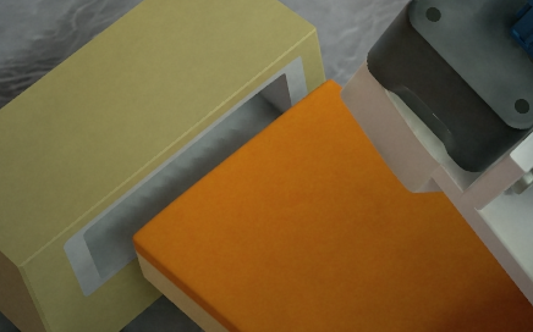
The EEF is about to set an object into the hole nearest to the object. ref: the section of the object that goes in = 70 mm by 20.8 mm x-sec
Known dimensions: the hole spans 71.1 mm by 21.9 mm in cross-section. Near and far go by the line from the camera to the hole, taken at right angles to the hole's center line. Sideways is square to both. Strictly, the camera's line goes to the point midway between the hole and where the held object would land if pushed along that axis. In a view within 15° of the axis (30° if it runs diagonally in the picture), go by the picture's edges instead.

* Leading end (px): (235, 174)
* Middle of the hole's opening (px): (193, 174)
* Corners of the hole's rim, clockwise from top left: (82, 233), (284, 69), (295, 120), (100, 280)
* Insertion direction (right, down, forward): [-0.66, -0.50, 0.55]
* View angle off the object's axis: 59.0°
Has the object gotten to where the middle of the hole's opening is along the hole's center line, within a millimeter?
No
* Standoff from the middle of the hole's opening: 10 mm
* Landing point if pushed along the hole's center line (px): (210, 154)
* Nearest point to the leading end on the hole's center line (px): (217, 194)
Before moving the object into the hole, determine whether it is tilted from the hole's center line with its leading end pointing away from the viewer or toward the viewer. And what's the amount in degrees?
1.2° toward
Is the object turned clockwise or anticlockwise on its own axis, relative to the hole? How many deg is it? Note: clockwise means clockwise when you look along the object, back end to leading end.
0.6° clockwise
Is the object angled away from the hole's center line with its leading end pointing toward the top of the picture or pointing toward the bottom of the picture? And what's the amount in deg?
1.2° up
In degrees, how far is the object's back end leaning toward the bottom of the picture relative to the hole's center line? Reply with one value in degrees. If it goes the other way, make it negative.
1.2
